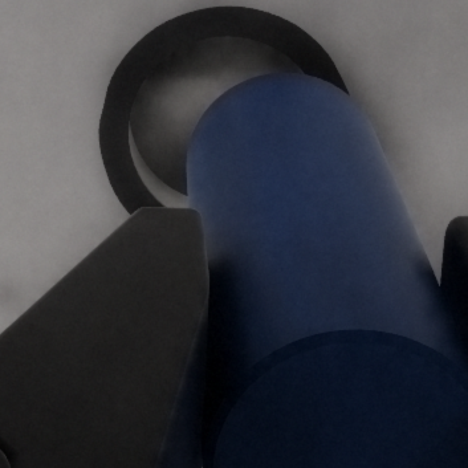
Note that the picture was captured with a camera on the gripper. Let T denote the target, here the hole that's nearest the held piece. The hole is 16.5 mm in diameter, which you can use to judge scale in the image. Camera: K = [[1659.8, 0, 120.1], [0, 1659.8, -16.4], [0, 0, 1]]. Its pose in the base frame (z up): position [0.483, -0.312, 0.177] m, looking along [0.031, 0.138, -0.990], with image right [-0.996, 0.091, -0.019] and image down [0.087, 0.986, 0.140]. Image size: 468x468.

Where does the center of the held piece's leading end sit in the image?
(282, 163)
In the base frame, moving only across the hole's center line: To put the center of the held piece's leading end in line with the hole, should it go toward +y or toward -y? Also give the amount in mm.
-y, 2 mm
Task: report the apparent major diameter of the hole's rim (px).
196 px
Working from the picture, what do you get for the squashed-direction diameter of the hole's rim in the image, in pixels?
190 px
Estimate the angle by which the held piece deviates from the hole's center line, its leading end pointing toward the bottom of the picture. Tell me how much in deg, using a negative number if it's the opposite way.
-5
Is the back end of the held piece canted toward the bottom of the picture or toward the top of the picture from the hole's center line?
down
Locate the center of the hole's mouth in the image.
(226, 133)
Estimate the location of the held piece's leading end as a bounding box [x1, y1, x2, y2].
[186, 70, 379, 253]
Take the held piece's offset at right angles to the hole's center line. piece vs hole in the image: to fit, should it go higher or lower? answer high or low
high
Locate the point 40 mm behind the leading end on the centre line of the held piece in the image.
(339, 383)
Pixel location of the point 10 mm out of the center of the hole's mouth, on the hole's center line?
(231, 162)
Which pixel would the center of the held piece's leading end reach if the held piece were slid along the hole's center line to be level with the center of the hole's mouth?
(279, 152)
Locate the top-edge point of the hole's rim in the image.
(227, 35)
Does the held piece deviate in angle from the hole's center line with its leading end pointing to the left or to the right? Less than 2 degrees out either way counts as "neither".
neither
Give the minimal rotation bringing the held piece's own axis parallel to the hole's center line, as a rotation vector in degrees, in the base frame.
[5, 0, 0]
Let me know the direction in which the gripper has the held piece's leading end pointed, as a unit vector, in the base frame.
[0.00, -0.08, -1.00]
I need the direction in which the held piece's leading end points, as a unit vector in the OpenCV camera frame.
[0.01, -0.22, 0.98]
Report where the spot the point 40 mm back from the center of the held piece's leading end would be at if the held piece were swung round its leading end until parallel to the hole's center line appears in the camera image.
(335, 331)
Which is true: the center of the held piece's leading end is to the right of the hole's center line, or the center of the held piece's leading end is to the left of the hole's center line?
right
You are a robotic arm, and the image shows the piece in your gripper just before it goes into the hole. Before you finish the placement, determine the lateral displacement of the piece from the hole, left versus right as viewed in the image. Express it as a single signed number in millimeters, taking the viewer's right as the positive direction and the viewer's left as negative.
+5 mm
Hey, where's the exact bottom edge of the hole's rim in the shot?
(225, 228)
